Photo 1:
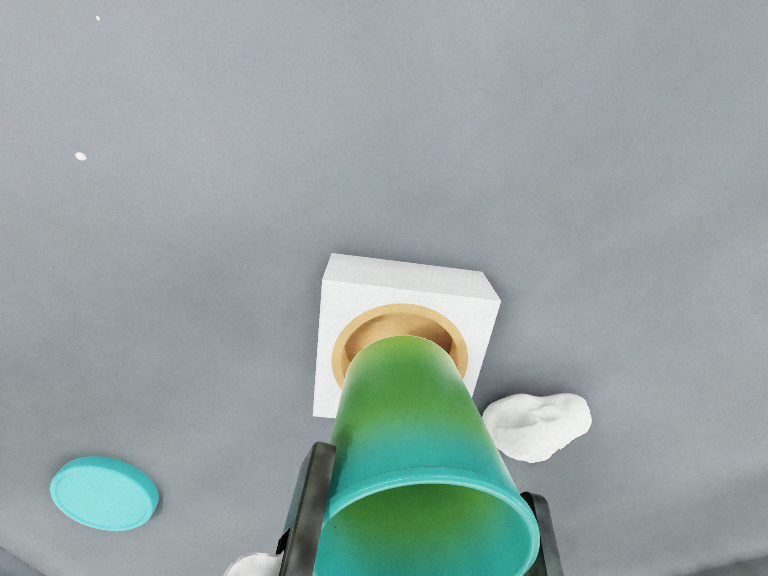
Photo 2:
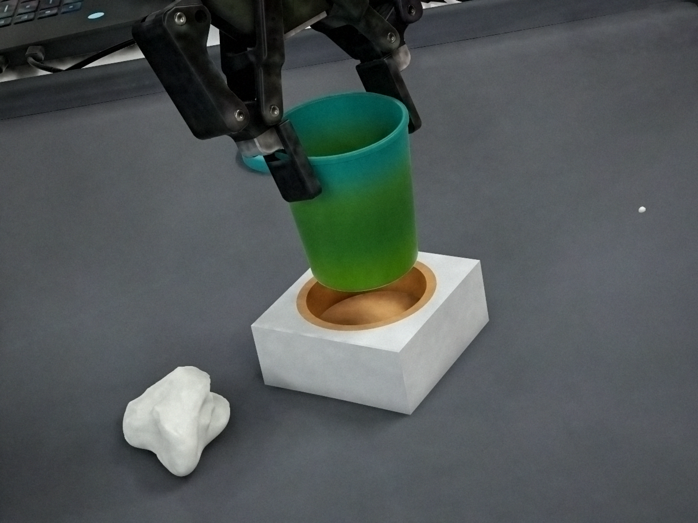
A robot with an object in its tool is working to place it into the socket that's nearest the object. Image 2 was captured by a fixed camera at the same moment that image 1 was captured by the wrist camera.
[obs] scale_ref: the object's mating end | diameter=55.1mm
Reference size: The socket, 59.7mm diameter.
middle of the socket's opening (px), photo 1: (399, 363)
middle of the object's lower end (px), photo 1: (401, 380)
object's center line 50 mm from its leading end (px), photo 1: (411, 474)
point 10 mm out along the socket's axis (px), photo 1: (400, 376)
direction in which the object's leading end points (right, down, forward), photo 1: [-0.03, -0.43, 0.90]
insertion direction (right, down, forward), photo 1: [-0.01, -0.43, 0.90]
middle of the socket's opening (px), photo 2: (366, 291)
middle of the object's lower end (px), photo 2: (365, 264)
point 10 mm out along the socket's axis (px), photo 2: (362, 274)
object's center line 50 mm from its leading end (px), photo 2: (347, 174)
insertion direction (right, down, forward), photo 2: [0.17, 0.85, 0.49]
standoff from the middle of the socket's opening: 16 mm
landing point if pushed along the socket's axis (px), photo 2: (370, 291)
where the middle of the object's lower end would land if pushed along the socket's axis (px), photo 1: (399, 359)
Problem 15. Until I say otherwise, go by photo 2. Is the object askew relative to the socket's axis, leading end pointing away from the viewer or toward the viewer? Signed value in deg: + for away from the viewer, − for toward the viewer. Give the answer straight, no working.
1.3
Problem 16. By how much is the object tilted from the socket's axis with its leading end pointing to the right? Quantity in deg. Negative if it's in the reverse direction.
0.7
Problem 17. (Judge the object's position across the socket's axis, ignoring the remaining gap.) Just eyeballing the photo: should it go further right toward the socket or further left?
It should go further left.
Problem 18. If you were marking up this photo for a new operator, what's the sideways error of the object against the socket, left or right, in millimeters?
Right, 2 mm
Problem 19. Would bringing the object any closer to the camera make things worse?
Yes
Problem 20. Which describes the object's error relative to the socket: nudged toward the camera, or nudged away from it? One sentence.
It's nudged toward the camera.
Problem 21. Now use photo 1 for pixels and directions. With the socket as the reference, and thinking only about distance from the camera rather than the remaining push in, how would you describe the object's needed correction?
Further from the camera
